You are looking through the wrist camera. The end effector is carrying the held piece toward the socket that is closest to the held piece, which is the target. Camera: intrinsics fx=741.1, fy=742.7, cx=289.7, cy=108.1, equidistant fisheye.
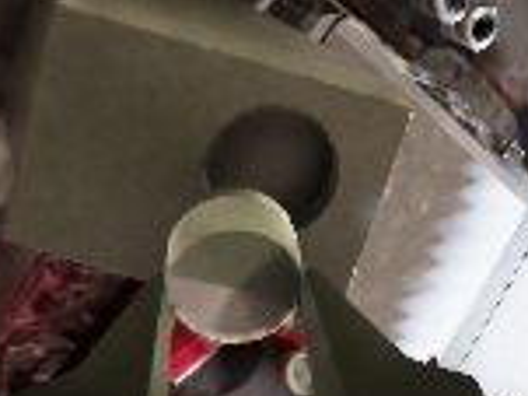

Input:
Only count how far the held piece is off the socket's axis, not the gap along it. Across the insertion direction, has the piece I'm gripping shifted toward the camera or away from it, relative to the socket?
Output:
It has shifted away from the camera.
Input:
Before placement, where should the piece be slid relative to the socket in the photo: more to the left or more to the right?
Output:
It should be slid more to the right.
